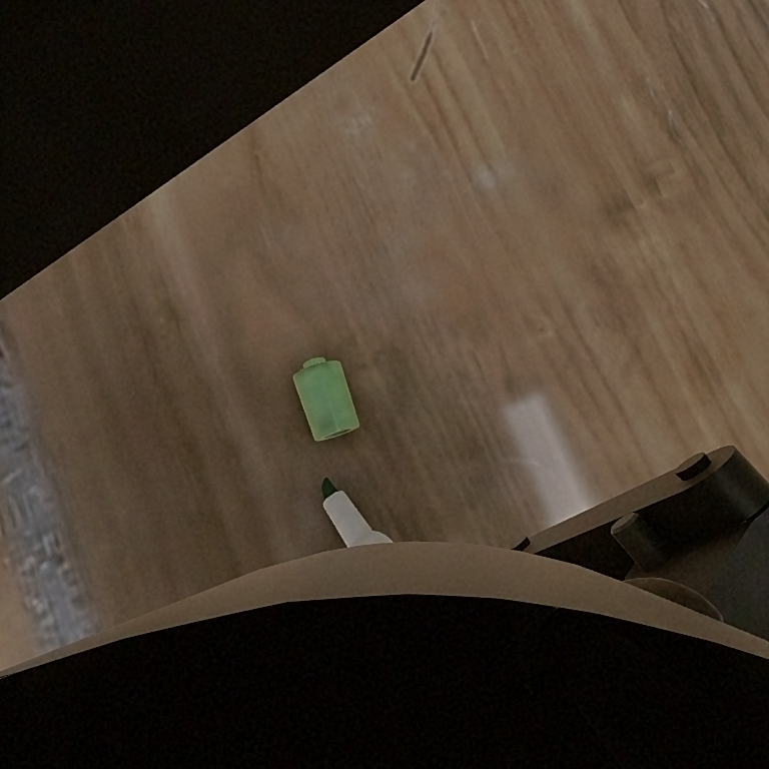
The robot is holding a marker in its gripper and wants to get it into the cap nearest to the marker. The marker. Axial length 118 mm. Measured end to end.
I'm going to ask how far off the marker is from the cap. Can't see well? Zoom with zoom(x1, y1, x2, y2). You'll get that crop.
zoom(170, 380, 380, 590)
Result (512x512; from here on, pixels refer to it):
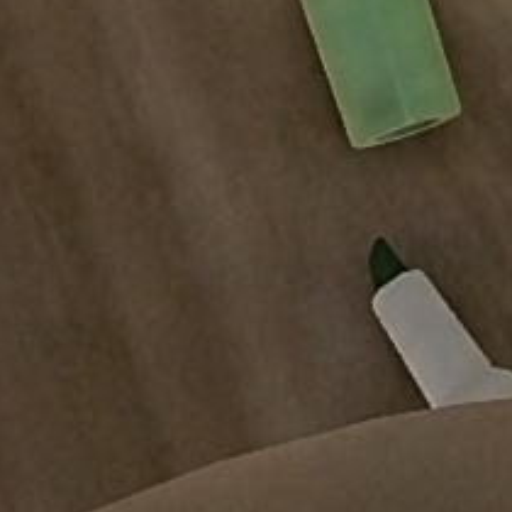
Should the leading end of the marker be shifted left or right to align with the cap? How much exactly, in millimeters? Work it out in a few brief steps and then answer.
Leading end at (373, 242), cap at (407, 129)
Gap along the axis ≈ 13.0 mm
Pushed straight in, it lands at (344, 151)
Its miss has a component of 67.1 px left
Scale that way ≈ 7.35 px/mm
Offset = 67.1 / 7.35 = 9.1 mm
Final answer: Right, 9.1 mm
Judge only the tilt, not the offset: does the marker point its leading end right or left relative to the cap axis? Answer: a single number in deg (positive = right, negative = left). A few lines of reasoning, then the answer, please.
Leading end at (373, 242)
20 mm back along its center line: (455, 366)
If it were straight, that would be at (419, 387)
The difference has a component of 41.0 px right
At about 7.7 px/mm, that's 41.0 / 7.7 = 5.3 mm
Its rear end leans asin(5.3 / 20) = 15° that way, so its leading end points left
Final answer: -15
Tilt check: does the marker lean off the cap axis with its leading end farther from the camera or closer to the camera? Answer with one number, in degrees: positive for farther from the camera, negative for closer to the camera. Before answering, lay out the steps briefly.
If it were straight, the marker would be seen about 88° from end-on
It's seen about 72° from end-on
Its rear end leans 88 - 72 = 16° closer to the camera, so its leading end points farther from the camera
Final answer: 16
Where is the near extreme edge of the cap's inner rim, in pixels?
(407, 125)
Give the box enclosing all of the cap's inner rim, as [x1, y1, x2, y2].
[374, 117, 441, 141]
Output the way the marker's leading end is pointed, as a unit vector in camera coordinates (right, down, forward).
[-0.57, -0.73, 0.37]
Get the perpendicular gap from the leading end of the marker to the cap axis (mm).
9.1 mm
